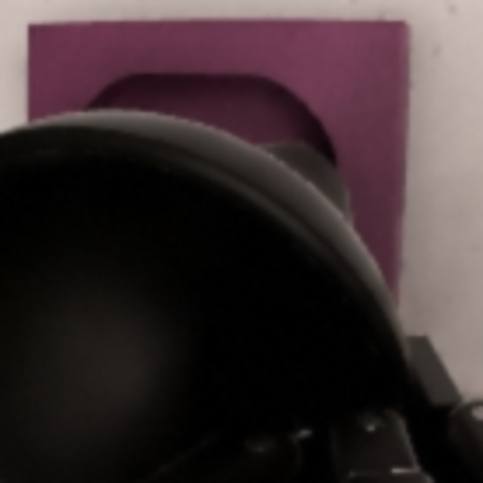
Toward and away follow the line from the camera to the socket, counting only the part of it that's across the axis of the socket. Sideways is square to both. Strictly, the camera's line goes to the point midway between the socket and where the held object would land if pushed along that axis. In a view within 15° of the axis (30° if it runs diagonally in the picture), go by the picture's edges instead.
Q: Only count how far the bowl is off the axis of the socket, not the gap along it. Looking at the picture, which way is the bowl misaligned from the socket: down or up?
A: Down
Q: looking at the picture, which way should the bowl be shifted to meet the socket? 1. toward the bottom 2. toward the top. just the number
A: 2
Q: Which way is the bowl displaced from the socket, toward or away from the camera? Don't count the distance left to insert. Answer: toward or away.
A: toward
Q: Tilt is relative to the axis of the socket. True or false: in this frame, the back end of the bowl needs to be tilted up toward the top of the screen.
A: True
